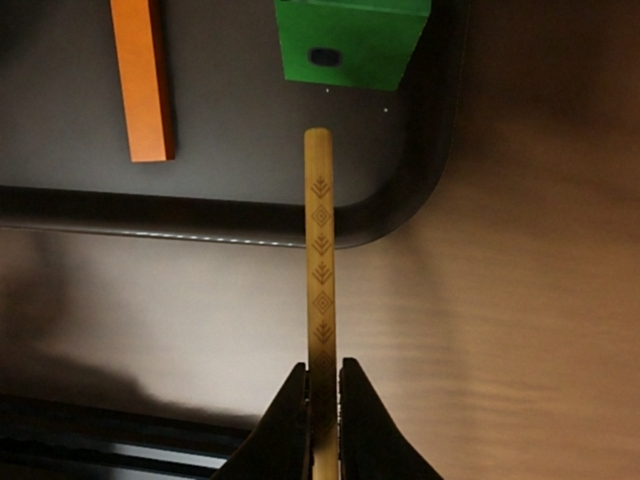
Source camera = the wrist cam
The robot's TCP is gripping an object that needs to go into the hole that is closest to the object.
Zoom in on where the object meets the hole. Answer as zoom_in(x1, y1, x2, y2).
zoom_in(180, 0, 430, 250)
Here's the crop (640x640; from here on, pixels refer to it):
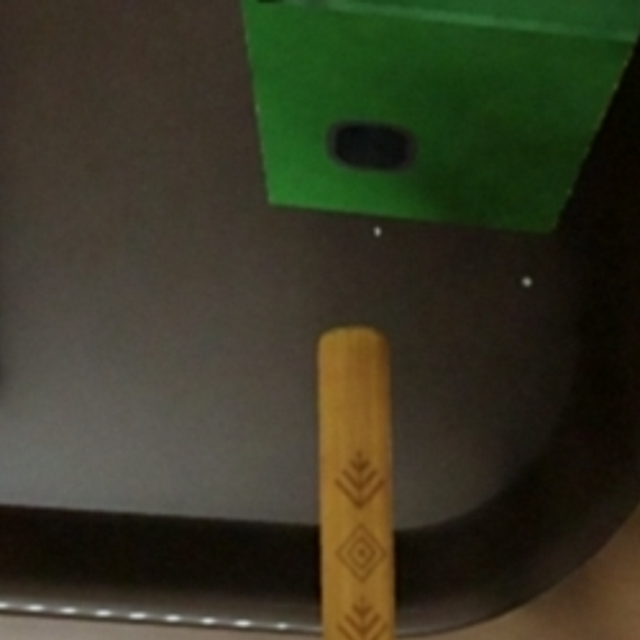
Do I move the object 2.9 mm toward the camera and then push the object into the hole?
No. That move goes the wrong way. Tilt the object's back end 6.9° left, pivoting on its leading end. Move the object 2.9 mm away from the camera. Then guide it straight in.
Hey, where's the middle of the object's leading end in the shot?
(353, 336)
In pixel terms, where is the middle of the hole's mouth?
(371, 147)
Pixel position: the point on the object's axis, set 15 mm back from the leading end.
(356, 484)
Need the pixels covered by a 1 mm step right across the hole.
9.6
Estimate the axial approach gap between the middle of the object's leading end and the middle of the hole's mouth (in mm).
21.5
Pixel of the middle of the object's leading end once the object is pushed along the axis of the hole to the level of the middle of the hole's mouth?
(375, 132)
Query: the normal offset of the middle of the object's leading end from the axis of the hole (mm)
2.9
